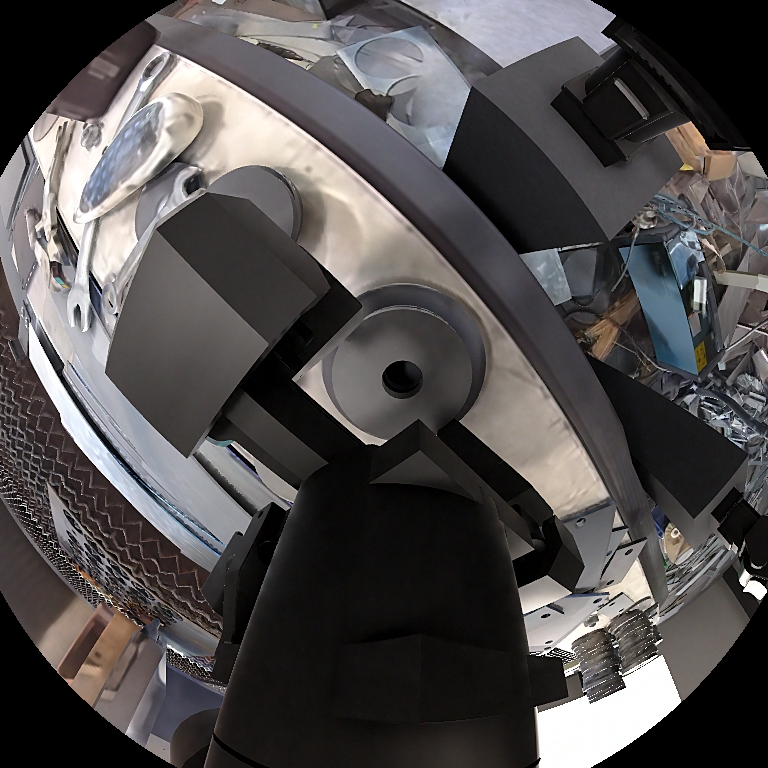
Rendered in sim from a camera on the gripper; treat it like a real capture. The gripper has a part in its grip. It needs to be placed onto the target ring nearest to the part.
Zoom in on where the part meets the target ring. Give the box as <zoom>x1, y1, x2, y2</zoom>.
<zoom>290, 250, 510, 470</zoom>
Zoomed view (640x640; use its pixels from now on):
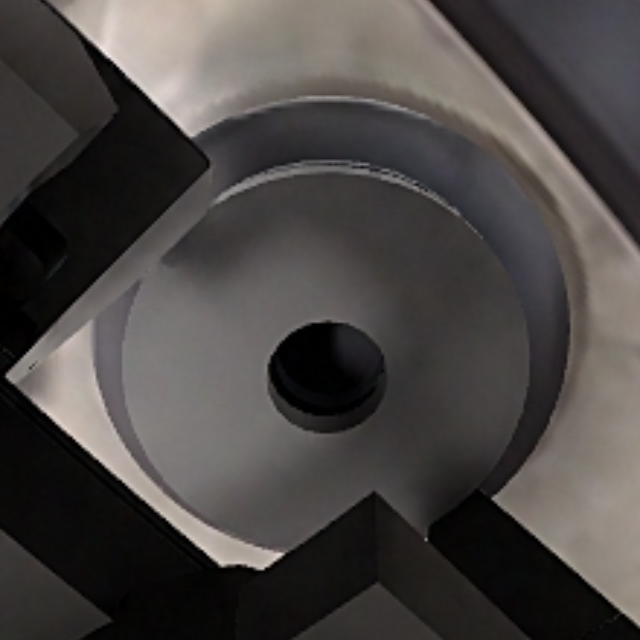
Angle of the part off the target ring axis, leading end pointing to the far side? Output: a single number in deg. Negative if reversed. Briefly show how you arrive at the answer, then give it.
If it were straight, the part would be seen about 18° from end-on
It's seen about 22° from end-on
Its tail end leans 22 - 18 = 4° to the far side, so its leading end points to the near side
Answer: -4
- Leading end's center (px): (325, 363)
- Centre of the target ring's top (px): (329, 354)
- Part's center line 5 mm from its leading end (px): (326, 373)
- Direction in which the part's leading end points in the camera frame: [0.02, -0.40, 0.92]
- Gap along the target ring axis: 6.7 mm
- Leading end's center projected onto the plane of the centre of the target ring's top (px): (326, 352)
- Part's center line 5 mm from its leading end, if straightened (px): (325, 371)
